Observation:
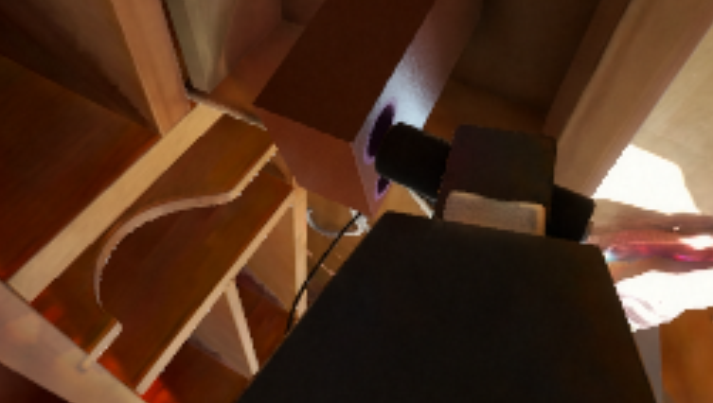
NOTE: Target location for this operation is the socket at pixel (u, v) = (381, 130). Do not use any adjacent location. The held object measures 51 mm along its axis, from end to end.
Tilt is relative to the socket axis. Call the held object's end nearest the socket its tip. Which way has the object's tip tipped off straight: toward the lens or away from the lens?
Away from the lens, by 6°.
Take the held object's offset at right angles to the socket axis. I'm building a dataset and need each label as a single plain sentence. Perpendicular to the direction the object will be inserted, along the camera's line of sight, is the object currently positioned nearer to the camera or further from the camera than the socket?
It is positioned nearer to the camera.
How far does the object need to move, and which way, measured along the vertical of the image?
3.3 mm toward the top
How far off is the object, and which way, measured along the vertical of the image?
3.3 mm toward the bottom
